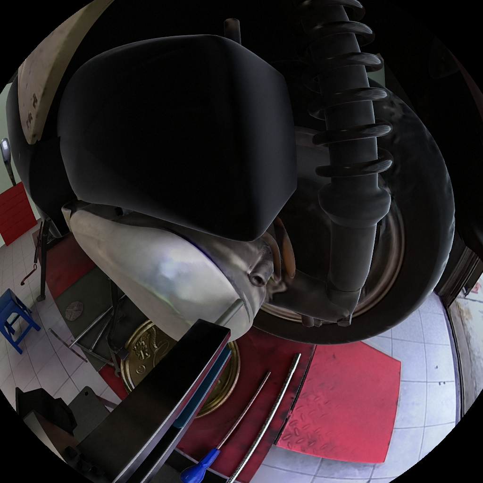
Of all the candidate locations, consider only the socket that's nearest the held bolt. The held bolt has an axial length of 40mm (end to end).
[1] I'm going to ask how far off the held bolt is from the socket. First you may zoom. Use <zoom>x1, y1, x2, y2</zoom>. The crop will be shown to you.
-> <zoom>190, 250, 290, 350</zoom>
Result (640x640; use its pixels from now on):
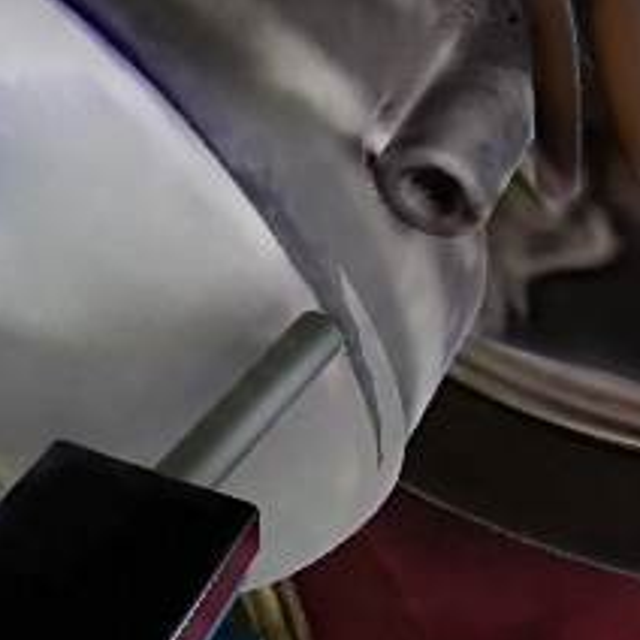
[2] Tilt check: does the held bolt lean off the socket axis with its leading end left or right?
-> right
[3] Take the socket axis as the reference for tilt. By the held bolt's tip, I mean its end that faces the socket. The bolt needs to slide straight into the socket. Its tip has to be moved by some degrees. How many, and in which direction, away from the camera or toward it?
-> 9 degrees, toward the camera.
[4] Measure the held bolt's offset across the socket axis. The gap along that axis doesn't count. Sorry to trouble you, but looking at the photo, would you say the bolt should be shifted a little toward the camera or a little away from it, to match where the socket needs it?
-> toward
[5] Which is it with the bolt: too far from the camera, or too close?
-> Too far from the camera, 4.4 mm.
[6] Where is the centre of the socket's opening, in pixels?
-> (427, 194)
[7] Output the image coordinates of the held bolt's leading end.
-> (322, 330)
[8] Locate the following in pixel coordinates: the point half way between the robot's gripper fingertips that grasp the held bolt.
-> (160, 573)
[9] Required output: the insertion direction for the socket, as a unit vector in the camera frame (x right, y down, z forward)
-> [0.46, -0.51, 0.72]
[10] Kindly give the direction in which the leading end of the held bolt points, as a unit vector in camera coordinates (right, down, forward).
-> [0.50, -0.34, 0.79]
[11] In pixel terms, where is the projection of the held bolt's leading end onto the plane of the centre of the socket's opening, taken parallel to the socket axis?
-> (403, 207)
